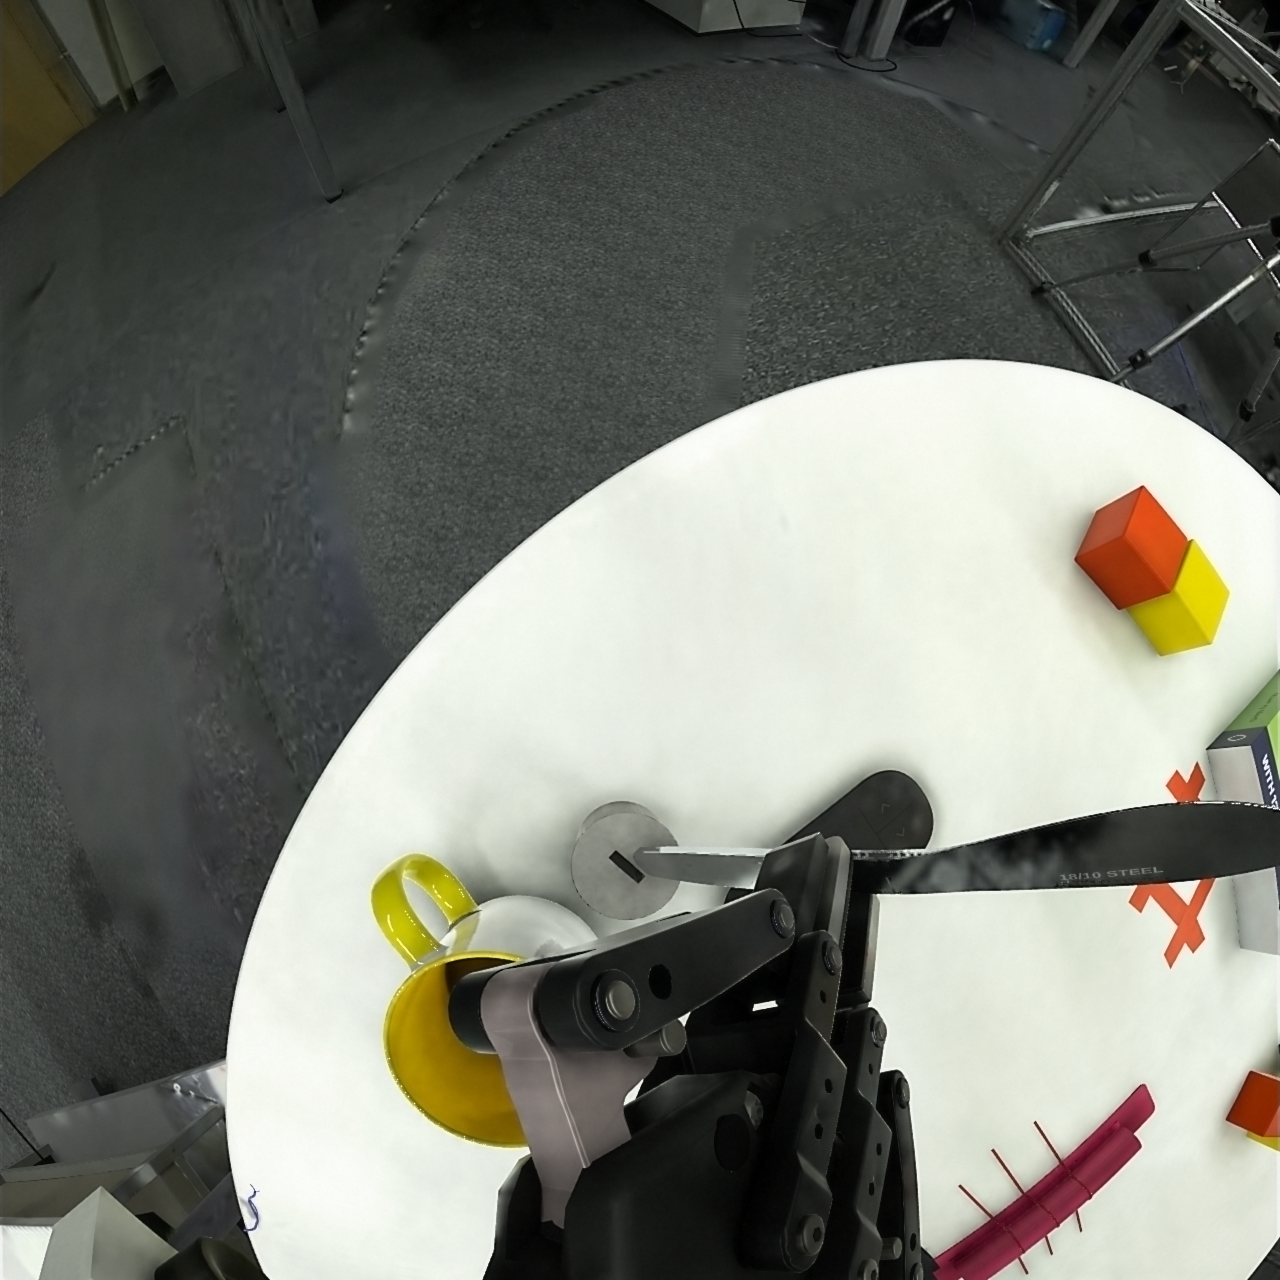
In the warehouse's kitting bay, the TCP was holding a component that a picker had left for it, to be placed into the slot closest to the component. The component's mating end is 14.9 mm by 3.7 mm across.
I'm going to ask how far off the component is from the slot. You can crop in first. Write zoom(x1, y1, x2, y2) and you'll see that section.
zoom(570, 770, 760, 960)
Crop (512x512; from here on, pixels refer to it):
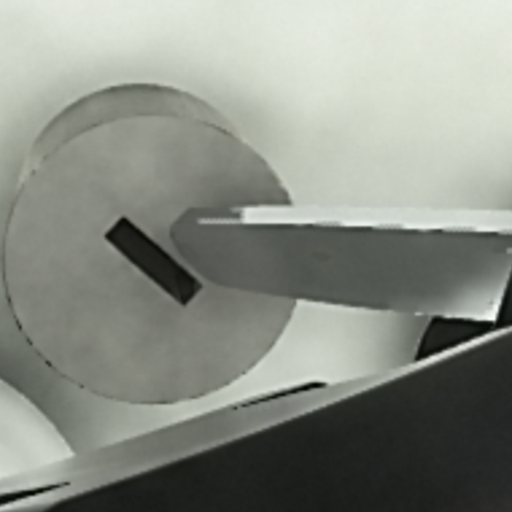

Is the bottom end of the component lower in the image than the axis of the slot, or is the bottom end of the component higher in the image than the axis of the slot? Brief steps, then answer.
Leading end at [188, 246], slot at [153, 261]
Gap along the axis ≈ 3.7 mm
Pushed straight in, it lands at [186, 241]
Its miss has a component of 19.5 px up in the image
Scale that way ≈ 6.76 px/mm
Offset = 19.5 / 6.76 = 2.9 mm
So: higher

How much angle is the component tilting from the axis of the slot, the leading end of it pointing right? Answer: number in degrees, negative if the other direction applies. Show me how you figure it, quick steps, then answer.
Leading end at [188, 246]
50 mm back along its center line: [418, 261]
If it were straight, that would be at [215, 318]
The difference has a component of 210.6 px right
At about 8.65 px/mm, that's 210.6 / 8.65 = 24.3 mm
Its back end leans asin(24.3 / 50) = 29° that way, so its leading end points left
So: -29

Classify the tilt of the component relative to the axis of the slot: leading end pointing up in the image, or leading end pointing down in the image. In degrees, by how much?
down, 6°

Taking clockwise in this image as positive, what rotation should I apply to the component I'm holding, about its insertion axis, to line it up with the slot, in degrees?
-9°

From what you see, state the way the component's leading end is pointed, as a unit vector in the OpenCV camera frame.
[-0.54, 0.24, 0.81]

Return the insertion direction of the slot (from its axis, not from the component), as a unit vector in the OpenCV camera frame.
[-0.06, 0.18, 0.98]
